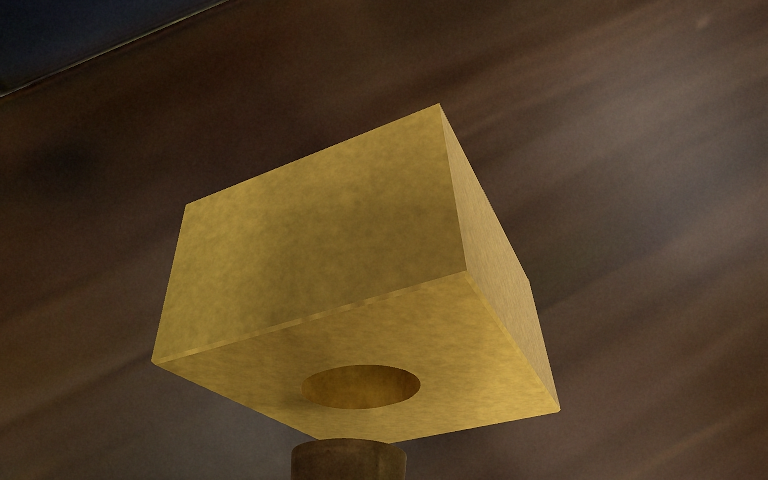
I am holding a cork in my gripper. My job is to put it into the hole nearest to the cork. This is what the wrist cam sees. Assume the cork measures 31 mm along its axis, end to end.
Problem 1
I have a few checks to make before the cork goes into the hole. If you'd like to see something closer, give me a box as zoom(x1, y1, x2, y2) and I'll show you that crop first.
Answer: zoom(240, 220, 500, 480)
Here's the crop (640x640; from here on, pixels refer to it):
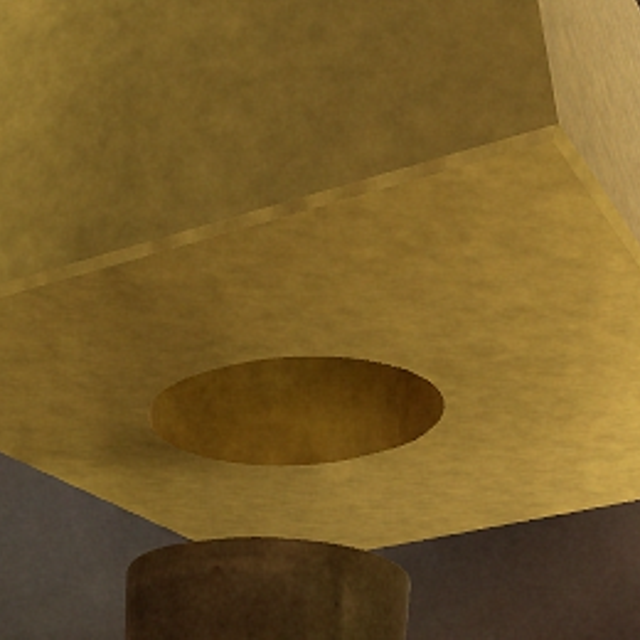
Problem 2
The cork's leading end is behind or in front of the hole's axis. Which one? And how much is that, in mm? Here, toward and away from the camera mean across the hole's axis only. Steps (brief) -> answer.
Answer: Leading end at (269, 575), hole at (297, 415)
Gap along the axis ≈ 12.4 mm
Pushed straight in, it lands at (268, 413)
Its miss has a component of 3.6 px toward the viewer
Scale that way ≈ 4.61 px/mm
Offset = 3.6 / 4.61 = 0.8 mm
=> in front, 0.8 mm
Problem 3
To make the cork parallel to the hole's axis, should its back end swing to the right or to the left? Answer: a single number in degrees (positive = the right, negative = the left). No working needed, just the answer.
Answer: 4
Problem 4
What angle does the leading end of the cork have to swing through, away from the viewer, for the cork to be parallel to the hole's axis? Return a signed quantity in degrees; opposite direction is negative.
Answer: 0
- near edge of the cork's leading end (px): (267, 534)
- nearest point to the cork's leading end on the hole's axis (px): (301, 577)
